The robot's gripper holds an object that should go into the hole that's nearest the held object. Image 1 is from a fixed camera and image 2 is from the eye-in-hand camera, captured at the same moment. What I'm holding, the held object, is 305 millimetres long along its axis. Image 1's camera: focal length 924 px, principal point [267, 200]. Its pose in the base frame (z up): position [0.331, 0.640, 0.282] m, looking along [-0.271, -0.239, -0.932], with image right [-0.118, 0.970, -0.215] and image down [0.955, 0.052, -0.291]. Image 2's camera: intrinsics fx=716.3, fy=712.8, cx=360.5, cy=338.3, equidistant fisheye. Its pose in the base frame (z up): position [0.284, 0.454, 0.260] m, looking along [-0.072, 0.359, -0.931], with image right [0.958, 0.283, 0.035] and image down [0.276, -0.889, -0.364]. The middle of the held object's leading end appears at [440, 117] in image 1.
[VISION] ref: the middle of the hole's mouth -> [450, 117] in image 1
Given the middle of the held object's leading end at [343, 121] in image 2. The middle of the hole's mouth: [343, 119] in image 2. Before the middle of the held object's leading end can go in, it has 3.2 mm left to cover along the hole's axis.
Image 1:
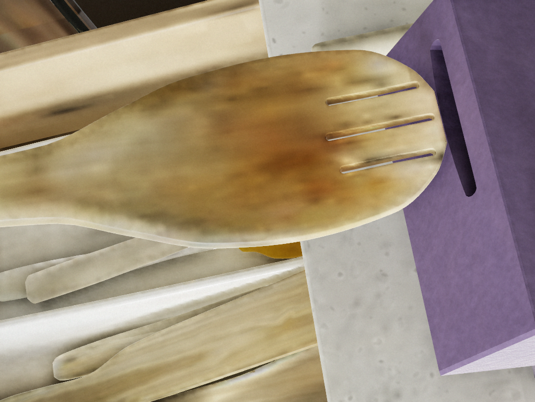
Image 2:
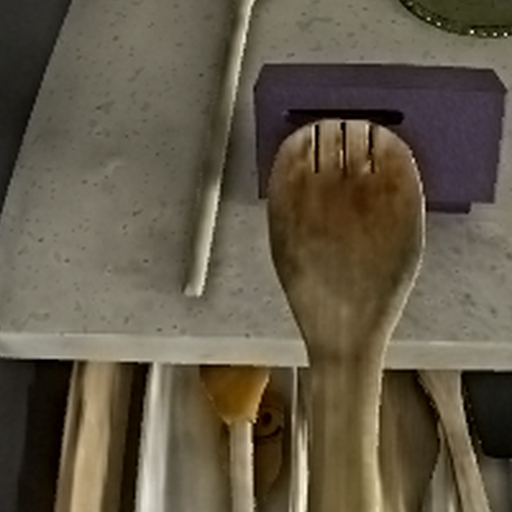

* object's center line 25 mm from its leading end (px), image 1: [351, 132]
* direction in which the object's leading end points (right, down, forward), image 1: [0.99, -0.17, 0.01]
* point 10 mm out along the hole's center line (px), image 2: [343, 127]
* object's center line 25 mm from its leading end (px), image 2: [342, 165]
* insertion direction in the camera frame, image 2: [-0.01, -0.60, 0.80]
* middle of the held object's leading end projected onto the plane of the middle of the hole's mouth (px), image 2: [343, 118]
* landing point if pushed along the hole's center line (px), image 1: [450, 117]
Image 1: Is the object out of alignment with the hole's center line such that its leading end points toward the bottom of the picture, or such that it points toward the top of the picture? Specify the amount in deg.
10 degrees up
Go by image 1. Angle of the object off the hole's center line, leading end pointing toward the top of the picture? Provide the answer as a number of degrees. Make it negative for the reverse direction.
10
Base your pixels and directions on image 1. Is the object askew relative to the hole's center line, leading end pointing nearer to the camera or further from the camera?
nearer
